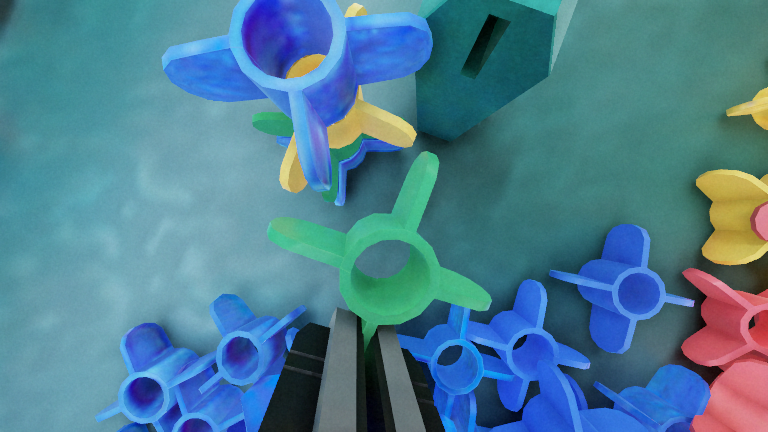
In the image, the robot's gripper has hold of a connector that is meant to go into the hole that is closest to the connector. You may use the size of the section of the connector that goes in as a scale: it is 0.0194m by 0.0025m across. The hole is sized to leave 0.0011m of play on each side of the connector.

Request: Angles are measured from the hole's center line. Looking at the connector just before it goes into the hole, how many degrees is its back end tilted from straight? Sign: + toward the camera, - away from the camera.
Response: -7.0°
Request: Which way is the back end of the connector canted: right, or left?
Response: It's canted left.
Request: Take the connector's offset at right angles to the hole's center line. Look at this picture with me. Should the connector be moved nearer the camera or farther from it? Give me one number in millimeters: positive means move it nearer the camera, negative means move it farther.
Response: -2.2 mm
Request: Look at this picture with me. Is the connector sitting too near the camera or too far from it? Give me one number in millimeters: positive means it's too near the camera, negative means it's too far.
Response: +2.2 mm
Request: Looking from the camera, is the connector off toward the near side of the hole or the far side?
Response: Near side
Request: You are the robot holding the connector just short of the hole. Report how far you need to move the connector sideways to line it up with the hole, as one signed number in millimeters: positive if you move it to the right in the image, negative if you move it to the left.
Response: +3.2 mm
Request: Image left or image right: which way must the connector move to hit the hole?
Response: Image right
